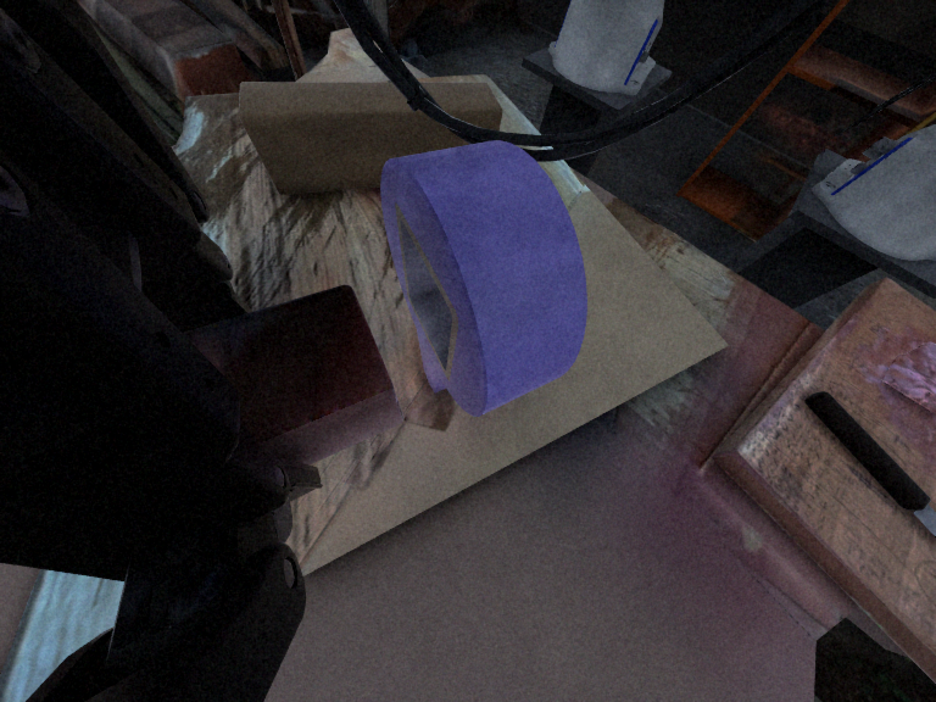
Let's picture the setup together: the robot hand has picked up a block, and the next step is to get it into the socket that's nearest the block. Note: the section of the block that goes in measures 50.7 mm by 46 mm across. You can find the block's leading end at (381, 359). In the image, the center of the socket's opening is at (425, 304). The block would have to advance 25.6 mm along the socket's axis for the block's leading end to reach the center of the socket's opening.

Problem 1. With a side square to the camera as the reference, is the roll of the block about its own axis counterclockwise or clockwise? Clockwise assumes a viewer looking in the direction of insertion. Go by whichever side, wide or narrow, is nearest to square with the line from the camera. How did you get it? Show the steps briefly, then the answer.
Across its leading end, its midline runs from (364, 317) to (401, 407)
Square to the camera, that would run from (361, 309) to (401, 409)
So it's rolled about 25° counterclockwise
Answer: counterclockwise

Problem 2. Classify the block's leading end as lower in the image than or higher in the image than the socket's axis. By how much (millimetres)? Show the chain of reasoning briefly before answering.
Leading end at (381, 359), socket at (425, 304)
Gap along the axis ≈ 25.6 mm
Pushed straight in, it lands at (438, 338)
Its miss has a component of 36.5 px down in the image
Scale that way ≈ 2.3 px/mm
Offset = 36.5 / 2.3 = 15.9 mm
Answer: lower, 15.9 mm

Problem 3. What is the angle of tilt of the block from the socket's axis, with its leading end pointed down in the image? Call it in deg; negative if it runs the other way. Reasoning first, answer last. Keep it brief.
Leading end at (381, 359)
50 mm back along its center line: (248, 409)
If it were straight, that would be at (249, 410)
The difference has a component of 0.5 px up in the image
At about 2.74 px/mm, that's 0.5 / 2.74 = 0.2 mm
Its rear end leans asin(0.2 / 50) = 0° that way
Answer: 0

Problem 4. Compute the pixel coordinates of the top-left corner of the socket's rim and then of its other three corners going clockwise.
(399, 216), (453, 314), (446, 372), (409, 297)

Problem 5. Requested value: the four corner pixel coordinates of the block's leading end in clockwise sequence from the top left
(350, 281), (394, 387), (406, 421), (374, 343)
